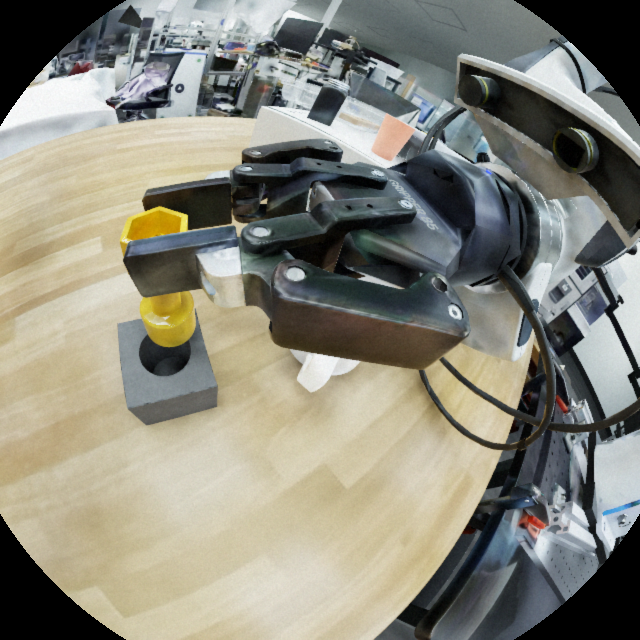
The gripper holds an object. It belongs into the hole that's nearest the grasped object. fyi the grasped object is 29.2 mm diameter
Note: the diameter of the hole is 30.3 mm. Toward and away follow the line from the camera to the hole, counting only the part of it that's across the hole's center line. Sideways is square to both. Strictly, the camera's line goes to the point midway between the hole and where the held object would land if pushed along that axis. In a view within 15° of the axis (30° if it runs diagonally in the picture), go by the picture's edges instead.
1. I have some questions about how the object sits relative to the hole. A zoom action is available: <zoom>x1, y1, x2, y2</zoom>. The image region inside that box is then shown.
<zoom>30, 170, 300, 440</zoom>
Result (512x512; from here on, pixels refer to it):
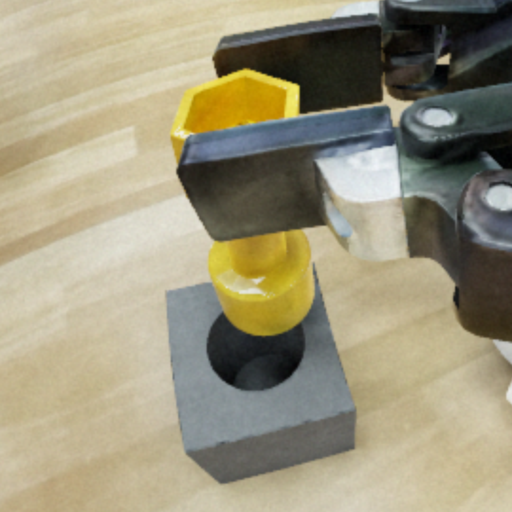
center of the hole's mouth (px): (255, 342)
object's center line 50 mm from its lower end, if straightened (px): (250, 168)
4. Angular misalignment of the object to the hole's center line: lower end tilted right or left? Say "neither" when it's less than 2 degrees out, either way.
neither
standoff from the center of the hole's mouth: 3.8 mm
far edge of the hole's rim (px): (245, 298)
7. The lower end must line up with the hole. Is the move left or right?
left
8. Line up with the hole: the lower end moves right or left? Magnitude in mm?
left, 7.2 mm
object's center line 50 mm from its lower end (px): (244, 168)
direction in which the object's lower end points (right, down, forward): [-0.34, 0.55, 0.76]
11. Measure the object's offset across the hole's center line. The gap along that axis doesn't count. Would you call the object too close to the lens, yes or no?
No
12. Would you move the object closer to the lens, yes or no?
Yes
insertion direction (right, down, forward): [-0.36, 0.56, 0.75]
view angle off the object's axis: 33 degrees
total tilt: 2 degrees
